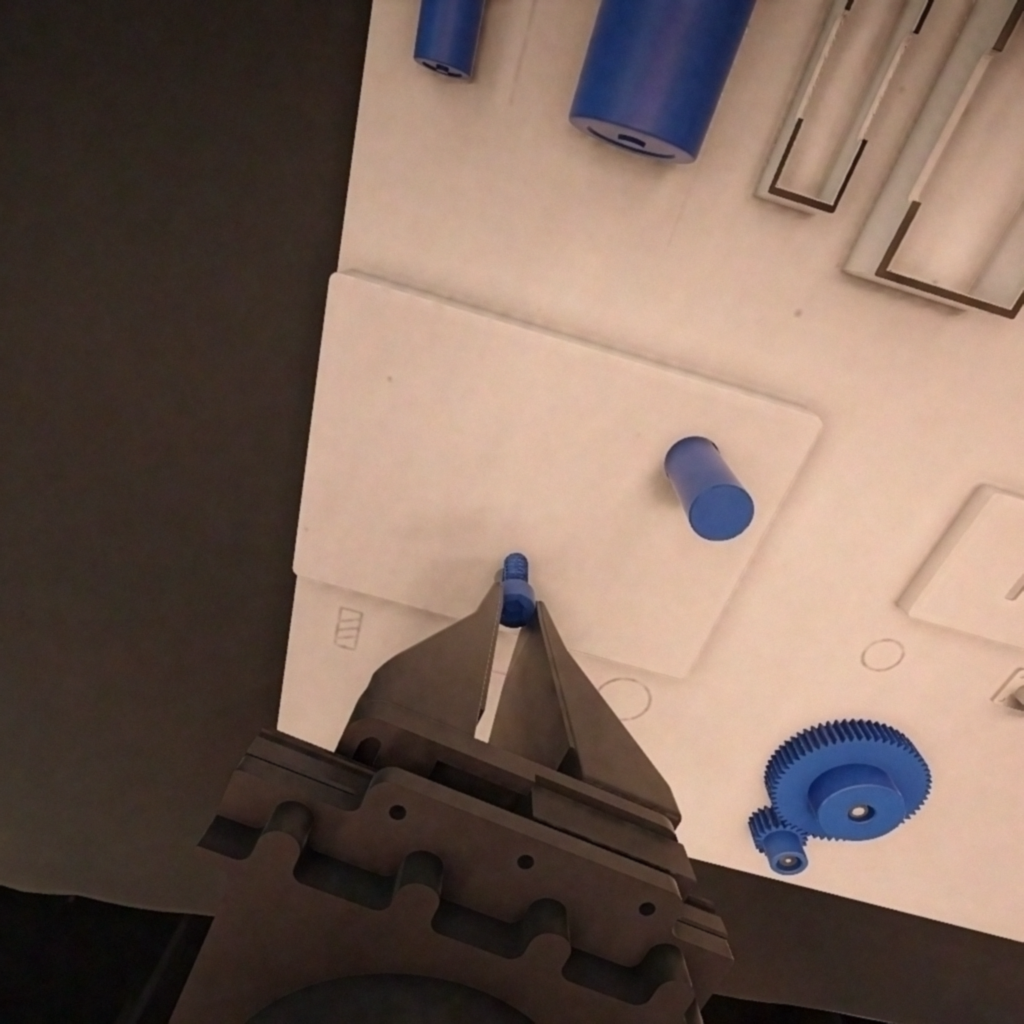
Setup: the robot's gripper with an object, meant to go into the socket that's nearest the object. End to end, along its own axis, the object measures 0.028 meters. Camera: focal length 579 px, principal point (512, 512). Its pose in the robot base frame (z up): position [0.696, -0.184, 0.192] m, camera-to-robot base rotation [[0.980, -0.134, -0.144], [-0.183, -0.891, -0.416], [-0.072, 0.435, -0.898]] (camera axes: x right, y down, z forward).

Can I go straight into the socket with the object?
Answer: No. Swing the object's tail end 2° left, pivoting on its leading end. Shift the object 2 mm left and 8 mm away from the camera. Then guide it straight in.
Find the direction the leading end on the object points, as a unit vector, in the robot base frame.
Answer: [-0.05, 0.00, -1.00]
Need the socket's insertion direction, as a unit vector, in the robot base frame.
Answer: [0.00, 0.00, -1.00]
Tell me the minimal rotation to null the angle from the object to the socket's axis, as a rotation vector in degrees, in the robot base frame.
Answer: [0, -3, 0]
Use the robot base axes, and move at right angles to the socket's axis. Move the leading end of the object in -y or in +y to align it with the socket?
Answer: -y
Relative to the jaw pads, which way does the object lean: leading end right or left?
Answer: left
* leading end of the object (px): (516, 563)
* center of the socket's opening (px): (507, 579)
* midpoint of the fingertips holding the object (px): (512, 609)
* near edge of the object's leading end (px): (517, 552)
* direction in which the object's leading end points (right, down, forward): [0.03, -0.42, 0.90]
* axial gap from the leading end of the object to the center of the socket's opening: 2 mm
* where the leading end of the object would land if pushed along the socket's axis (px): (516, 560)
